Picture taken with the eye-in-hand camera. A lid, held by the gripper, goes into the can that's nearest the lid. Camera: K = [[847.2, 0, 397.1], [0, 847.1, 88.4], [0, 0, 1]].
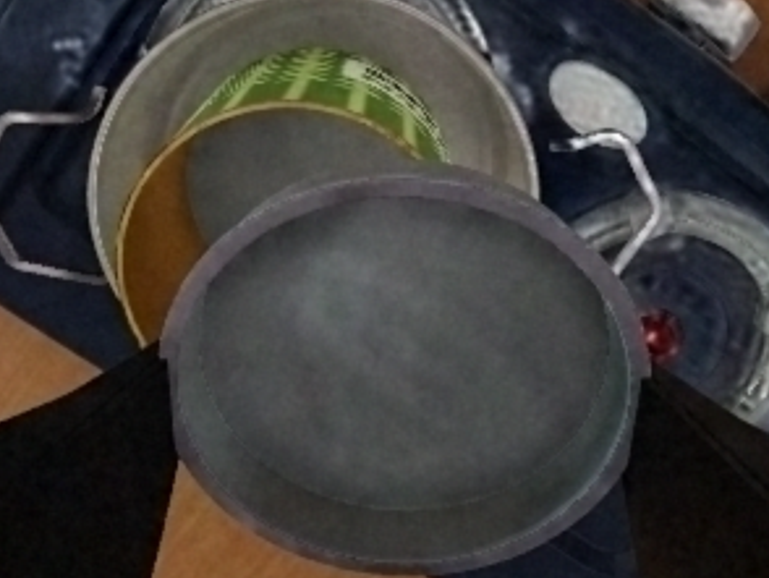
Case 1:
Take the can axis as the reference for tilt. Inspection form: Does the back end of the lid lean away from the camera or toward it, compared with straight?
The back end leans 8° away from the camera.

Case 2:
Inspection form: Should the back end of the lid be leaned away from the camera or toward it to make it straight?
The back end should be leaned 8° toward the camera.

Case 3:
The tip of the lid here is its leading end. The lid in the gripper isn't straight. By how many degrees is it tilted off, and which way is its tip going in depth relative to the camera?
8°, tip toward the camera

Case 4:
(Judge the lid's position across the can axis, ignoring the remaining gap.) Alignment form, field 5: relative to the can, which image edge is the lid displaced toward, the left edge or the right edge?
Right edge

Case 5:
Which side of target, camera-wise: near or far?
Near.
